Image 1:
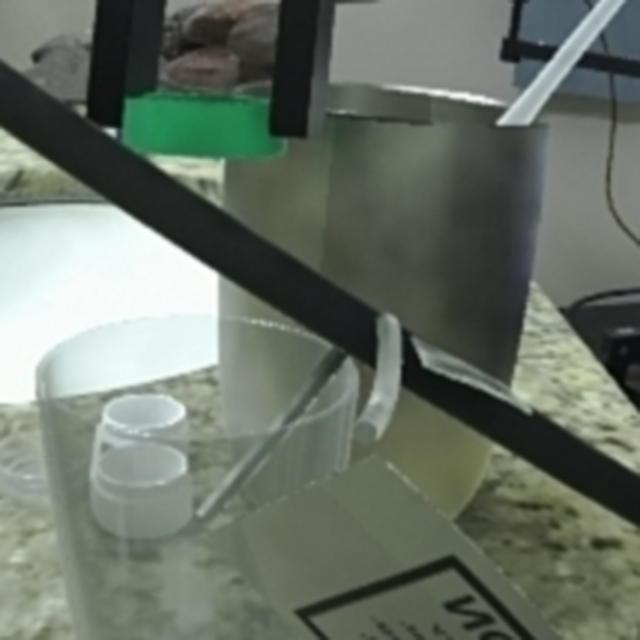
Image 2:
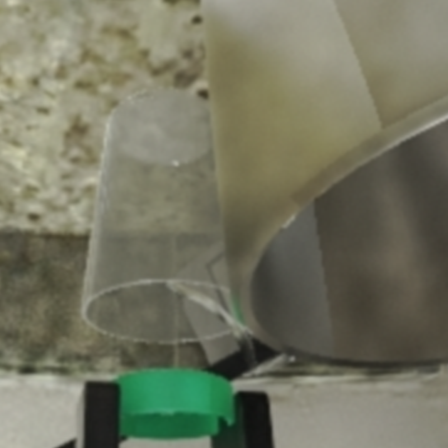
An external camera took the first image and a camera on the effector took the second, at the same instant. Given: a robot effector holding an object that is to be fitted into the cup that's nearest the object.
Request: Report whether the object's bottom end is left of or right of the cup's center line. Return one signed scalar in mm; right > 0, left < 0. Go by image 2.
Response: 0.2

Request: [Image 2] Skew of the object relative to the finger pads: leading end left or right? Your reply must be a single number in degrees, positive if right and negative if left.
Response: 0.2

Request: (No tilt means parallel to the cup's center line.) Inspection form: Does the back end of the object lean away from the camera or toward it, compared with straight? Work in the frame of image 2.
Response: The back end leans 3.7° toward the camera.

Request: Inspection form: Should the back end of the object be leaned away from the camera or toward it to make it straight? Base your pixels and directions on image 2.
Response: The back end should be leaned 3.7° away from the camera.

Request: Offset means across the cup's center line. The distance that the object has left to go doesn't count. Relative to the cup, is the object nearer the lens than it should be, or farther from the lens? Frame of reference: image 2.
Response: Nearer

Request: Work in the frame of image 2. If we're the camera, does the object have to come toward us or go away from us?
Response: away from us
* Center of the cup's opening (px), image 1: (197, 367)
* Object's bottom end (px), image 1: (203, 149)
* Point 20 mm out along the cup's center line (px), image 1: (200, 246)
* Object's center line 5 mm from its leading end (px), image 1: (205, 122)
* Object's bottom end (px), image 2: (168, 388)
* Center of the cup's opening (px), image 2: (167, 316)
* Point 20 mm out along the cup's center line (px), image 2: (167, 379)
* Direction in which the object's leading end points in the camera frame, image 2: [0.01, -0.87, 0.48]
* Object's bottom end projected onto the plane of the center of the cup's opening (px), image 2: (167, 272)
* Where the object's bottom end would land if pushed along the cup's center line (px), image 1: (196, 306)

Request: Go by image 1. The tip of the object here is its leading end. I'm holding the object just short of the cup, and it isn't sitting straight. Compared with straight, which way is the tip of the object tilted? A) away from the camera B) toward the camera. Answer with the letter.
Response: B

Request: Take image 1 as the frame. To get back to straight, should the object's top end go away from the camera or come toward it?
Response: Toward
